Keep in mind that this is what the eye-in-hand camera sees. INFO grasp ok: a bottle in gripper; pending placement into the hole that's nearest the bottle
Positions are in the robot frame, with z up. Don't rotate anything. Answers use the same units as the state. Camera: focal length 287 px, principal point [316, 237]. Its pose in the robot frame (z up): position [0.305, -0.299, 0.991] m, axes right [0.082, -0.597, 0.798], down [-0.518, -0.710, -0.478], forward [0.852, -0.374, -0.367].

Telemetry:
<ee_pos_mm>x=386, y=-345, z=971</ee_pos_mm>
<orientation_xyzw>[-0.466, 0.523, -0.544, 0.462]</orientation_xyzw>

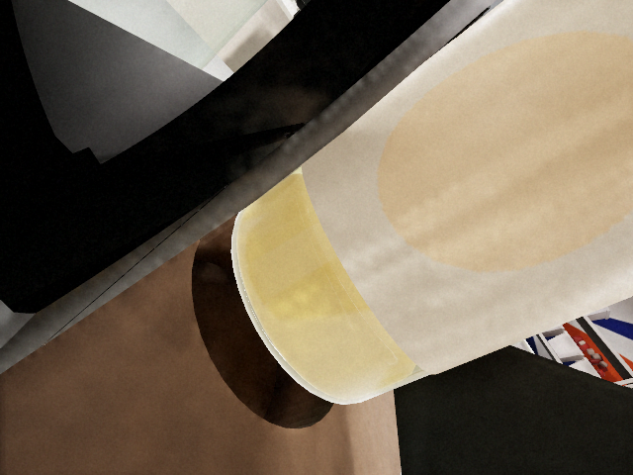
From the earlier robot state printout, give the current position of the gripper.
x=386, y=-345, z=971
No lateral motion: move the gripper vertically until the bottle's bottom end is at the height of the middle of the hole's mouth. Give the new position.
x=386, y=-345, z=962
